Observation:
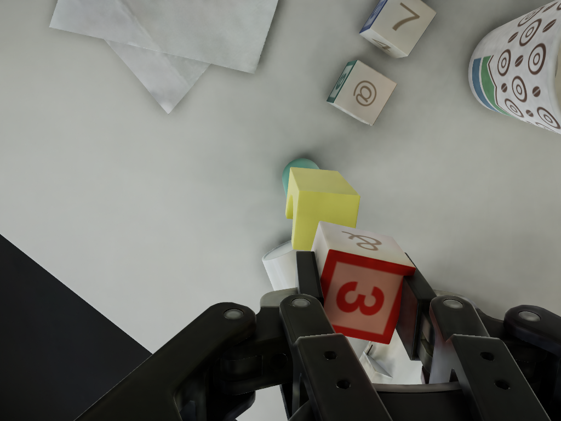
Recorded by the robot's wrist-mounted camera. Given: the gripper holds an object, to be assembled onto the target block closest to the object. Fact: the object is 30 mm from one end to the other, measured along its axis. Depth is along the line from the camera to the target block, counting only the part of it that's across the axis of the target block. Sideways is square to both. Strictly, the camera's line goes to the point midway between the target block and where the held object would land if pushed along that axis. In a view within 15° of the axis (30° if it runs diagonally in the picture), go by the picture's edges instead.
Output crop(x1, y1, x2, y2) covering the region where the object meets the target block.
crop(240, 200, 440, 400)
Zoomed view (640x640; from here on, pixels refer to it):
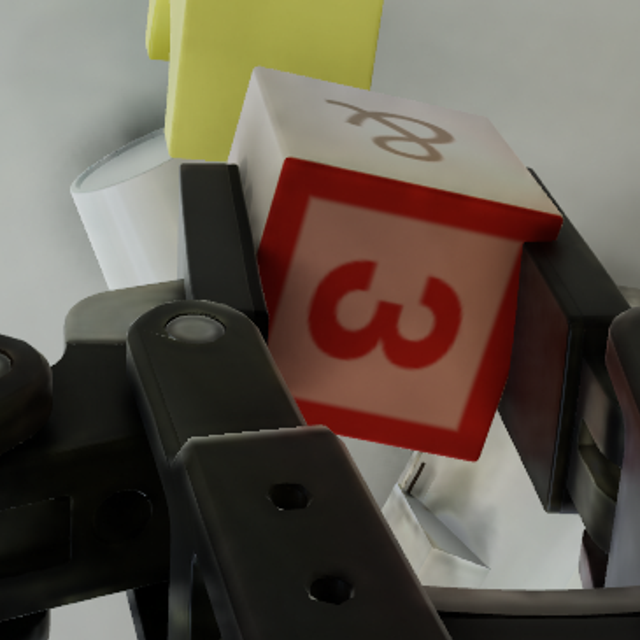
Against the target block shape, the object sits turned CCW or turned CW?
CW
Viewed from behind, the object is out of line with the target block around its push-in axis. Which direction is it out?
Clockwise
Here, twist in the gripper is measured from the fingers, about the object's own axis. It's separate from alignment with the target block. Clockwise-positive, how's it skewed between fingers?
+12.7°
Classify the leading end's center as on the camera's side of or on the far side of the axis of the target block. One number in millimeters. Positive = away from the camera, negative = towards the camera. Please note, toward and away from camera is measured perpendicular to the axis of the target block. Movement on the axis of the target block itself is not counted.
7.2
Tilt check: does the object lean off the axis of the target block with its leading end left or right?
right
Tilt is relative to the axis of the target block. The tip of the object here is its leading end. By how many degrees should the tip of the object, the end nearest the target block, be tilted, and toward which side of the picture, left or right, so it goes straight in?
1.8° to the left
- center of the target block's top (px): (276, 72)
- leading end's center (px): (339, 201)
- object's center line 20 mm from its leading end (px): (368, 273)
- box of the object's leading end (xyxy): [192, 63, 490, 330]
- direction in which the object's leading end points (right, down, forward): [-0.02, -0.29, 0.96]
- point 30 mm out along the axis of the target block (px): (311, 144)
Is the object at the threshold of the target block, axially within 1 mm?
no
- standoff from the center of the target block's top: 33.0 mm
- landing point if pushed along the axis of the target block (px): (296, 114)
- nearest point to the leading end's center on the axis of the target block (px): (315, 152)
